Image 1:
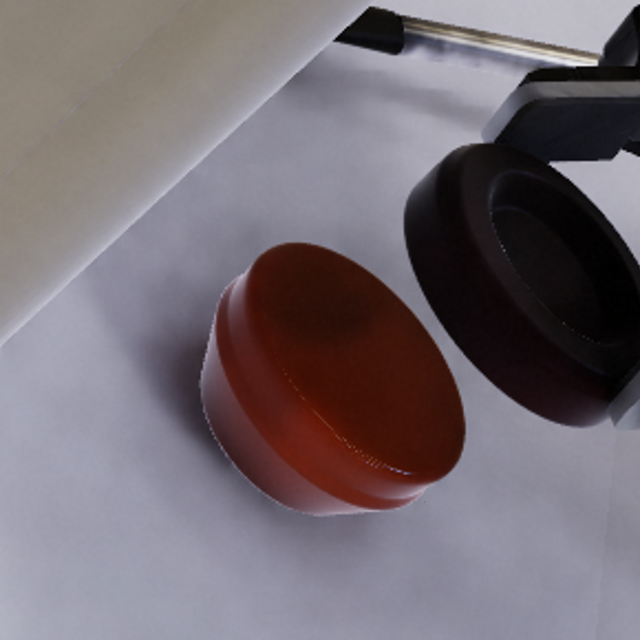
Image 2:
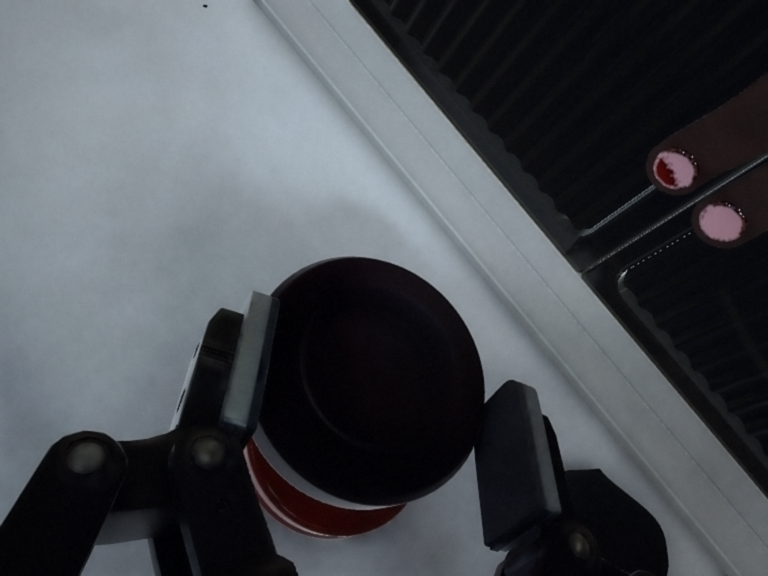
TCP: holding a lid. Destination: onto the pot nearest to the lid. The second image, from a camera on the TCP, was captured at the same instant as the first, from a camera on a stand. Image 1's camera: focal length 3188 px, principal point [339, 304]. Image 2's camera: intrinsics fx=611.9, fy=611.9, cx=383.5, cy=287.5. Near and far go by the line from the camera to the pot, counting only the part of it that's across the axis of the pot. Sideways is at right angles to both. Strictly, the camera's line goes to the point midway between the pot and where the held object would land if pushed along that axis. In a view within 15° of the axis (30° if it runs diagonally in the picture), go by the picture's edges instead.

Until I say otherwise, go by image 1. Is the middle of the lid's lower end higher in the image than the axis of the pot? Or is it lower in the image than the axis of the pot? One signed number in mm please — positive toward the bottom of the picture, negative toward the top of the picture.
+11.7

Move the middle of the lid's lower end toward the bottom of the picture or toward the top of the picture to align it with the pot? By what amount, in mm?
11.7 mm up

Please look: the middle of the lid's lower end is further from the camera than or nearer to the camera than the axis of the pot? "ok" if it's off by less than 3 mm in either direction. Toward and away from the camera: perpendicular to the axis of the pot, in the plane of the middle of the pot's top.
nearer

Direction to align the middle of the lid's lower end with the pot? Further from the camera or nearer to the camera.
further
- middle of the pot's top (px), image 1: [362, 357]
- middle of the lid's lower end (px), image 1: [511, 302]
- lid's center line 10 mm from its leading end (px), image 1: [543, 276]
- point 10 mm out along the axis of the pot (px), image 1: [392, 332]
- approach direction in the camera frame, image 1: [-0.65, 0.56, 0.50]
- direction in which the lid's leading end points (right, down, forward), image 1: [-0.67, 0.55, 0.50]
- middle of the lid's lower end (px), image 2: [356, 384]
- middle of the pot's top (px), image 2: [343, 431]
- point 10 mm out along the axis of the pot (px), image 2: [355, 424]
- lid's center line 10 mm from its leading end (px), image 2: [371, 373]
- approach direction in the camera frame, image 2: [-0.43, 0.42, 0.80]
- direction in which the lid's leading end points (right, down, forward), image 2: [-0.42, 0.41, 0.81]
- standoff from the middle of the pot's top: 41.3 mm
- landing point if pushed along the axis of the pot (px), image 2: [306, 421]
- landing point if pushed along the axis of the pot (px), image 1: [385, 406]
